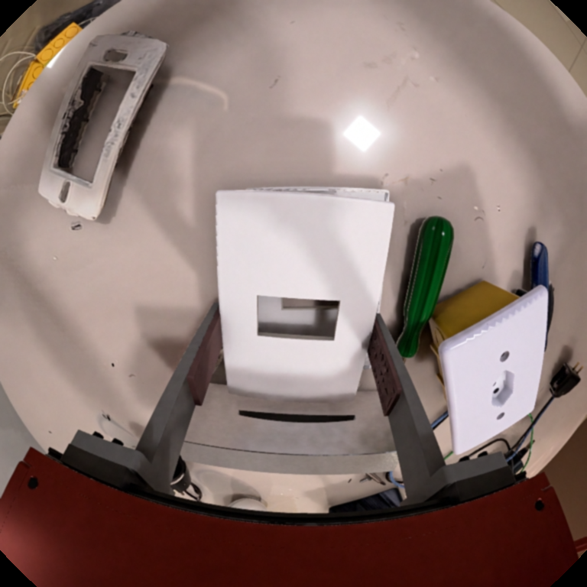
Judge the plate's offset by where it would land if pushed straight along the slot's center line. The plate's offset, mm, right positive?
-5 mm

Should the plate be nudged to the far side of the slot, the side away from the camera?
Yes

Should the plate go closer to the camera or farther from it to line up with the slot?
Farther

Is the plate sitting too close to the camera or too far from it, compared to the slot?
Too close

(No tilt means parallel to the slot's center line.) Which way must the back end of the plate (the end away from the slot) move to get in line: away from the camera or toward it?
Away from the camera

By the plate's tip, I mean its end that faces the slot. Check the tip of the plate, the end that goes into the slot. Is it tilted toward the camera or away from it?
Away from it

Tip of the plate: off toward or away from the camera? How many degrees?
Away, 3°
